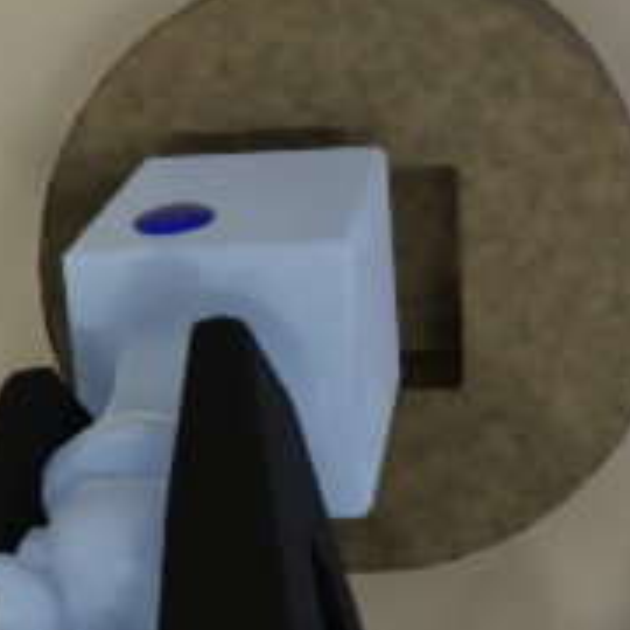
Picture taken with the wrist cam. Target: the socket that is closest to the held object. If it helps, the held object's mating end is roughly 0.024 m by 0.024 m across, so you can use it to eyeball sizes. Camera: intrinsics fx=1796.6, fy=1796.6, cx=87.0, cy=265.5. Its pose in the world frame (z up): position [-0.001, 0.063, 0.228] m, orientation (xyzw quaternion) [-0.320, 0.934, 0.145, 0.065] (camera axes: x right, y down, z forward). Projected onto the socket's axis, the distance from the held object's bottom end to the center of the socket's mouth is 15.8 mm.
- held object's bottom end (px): x=272, y=268
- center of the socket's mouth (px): x=343, y=280
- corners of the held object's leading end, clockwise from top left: x=142, y=156, x=386, y=144, x=401, y=379, x=165, y=383
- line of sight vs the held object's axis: 19 degrees
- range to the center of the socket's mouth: 19.6 cm
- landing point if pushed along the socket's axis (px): x=289, y=234
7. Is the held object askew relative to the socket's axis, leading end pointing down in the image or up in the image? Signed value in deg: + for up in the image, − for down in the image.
4
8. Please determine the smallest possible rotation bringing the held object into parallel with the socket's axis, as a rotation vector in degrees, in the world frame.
[4, 1, 0]
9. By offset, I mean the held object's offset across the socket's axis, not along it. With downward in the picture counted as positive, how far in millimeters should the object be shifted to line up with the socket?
+4.8 mm
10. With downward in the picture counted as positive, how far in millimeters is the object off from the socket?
-4.8 mm
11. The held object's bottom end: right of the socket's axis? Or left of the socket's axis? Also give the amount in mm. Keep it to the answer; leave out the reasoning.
6.0 mm left
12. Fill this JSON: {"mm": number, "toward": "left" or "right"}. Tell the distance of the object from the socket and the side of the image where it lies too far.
{"mm": 6.0, "toward": "left"}
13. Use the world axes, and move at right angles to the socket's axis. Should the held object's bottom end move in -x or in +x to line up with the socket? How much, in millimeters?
7.7 mm -x
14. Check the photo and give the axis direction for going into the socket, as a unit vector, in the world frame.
[0.00, 0.00, -1.00]
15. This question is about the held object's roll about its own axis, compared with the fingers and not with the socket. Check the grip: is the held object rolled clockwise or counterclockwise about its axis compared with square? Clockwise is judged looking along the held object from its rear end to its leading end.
clockwise
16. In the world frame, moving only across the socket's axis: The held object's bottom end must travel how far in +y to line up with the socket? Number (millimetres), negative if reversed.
0.3
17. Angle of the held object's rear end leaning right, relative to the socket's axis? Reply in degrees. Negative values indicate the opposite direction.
-1
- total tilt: 4 degrees
